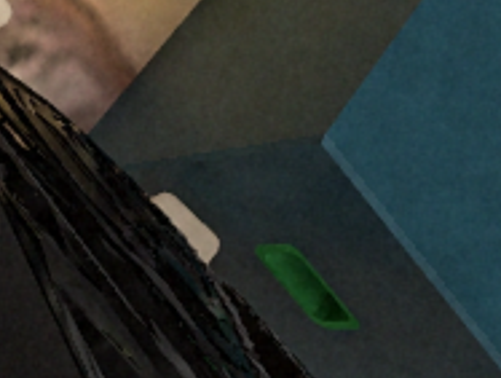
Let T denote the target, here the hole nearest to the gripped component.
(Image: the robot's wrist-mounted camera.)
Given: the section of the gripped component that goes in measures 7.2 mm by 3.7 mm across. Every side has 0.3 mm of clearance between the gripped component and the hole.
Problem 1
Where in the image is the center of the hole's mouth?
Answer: (306, 287)

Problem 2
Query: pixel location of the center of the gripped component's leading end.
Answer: (188, 217)

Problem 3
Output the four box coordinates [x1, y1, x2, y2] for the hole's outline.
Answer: [259, 251, 353, 321]

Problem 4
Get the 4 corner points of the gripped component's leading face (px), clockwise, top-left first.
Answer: (150, 193), (168, 186), (226, 242), (206, 248)

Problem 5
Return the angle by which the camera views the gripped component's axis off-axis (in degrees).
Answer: 67°

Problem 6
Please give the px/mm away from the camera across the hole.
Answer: 5.7

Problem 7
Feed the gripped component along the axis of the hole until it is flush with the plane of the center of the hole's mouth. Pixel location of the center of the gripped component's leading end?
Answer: (196, 207)

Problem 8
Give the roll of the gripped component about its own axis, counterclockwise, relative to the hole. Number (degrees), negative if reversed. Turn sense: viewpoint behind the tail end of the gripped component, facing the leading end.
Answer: 11

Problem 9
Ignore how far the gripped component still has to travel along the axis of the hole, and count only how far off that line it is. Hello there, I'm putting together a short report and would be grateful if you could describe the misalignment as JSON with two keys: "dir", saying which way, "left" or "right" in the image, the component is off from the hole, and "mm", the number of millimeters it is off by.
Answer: {"dir": "left", "mm": 11}

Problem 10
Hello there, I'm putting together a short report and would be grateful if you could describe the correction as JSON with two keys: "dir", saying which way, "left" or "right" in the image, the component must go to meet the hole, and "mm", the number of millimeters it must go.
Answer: {"dir": "right", "mm": 11}

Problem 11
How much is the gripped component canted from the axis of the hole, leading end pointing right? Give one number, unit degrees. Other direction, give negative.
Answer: 1

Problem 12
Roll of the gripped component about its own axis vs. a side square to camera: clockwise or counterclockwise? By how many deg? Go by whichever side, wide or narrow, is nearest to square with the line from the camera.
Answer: clockwise, 14°
